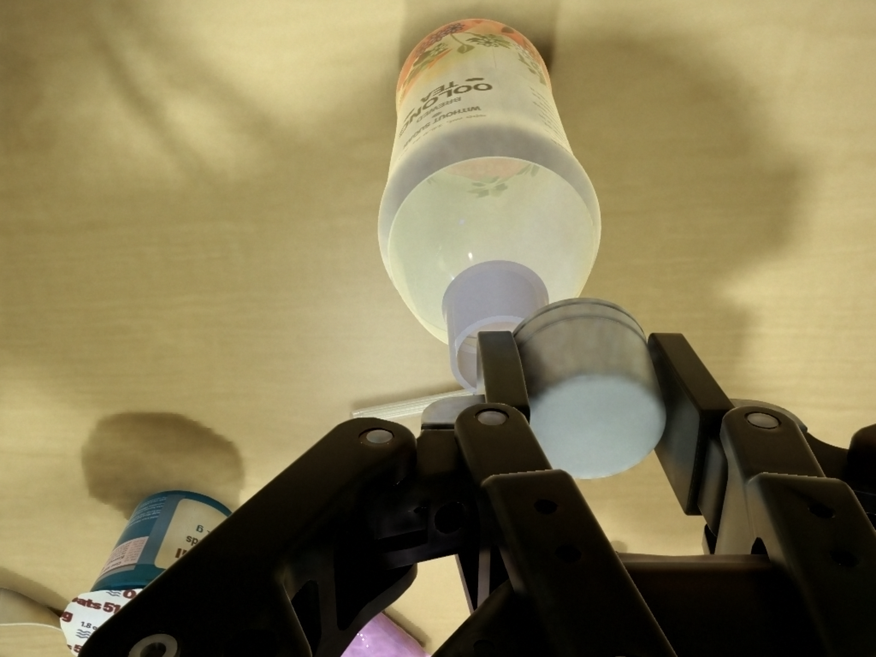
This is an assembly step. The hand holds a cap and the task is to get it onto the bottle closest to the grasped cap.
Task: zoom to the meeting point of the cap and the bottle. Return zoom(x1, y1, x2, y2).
zoom(360, 70, 790, 500)
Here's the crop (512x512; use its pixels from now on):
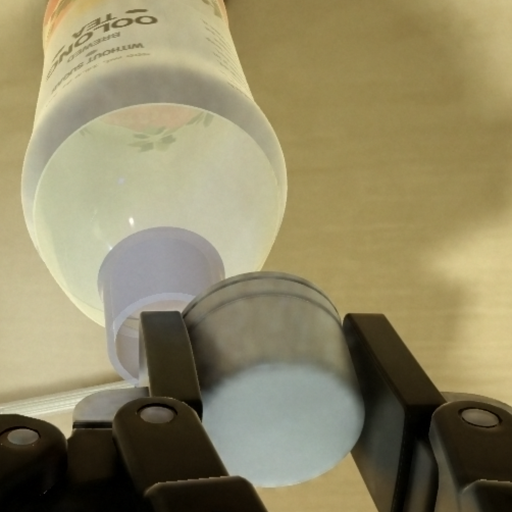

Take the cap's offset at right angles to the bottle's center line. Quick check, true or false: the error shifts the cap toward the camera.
True

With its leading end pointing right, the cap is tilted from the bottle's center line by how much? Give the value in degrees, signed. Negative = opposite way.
+0.4

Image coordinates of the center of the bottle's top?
[170, 345]

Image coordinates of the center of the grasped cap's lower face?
[254, 339]

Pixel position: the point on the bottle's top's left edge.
[107, 355]

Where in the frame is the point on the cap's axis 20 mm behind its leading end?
[271, 411]

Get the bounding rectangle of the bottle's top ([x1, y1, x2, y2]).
[107, 292, 233, 393]

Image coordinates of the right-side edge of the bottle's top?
[233, 334]

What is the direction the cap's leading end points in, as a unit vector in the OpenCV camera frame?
[0.01, -0.58, 0.82]

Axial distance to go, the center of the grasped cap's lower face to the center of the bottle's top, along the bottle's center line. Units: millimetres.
6.5 mm

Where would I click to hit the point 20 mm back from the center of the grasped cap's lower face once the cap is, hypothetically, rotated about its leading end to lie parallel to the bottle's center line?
[271, 409]

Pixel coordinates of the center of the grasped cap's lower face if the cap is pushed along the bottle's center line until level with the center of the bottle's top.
[250, 318]
